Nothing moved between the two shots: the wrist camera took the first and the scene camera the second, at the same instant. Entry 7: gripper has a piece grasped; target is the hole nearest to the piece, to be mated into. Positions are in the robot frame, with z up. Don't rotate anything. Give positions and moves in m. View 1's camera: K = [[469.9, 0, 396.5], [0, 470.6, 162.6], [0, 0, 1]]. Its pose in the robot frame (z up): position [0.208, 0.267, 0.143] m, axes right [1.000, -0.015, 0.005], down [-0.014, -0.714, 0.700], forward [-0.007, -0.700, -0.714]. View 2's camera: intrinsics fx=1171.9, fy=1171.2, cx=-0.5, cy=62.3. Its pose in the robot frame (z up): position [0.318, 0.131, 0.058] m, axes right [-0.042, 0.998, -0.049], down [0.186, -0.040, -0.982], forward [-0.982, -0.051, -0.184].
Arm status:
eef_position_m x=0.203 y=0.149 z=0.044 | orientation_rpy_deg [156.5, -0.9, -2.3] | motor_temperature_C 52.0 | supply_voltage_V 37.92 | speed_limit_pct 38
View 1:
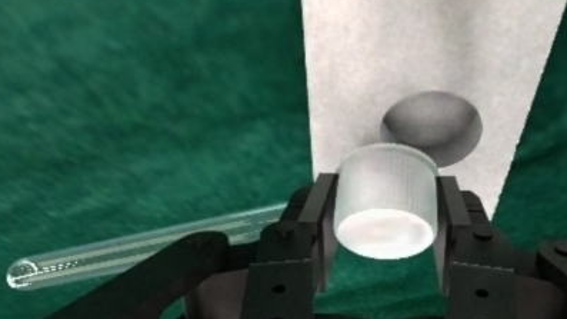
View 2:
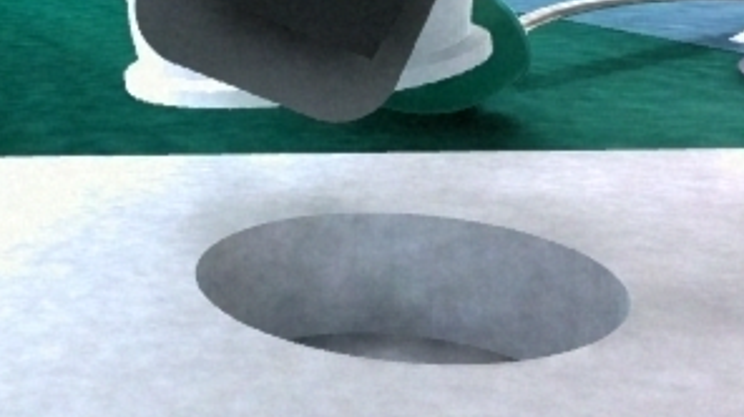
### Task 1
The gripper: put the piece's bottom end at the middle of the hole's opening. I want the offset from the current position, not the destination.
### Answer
x=0.015 y=0.005 z=-0.016
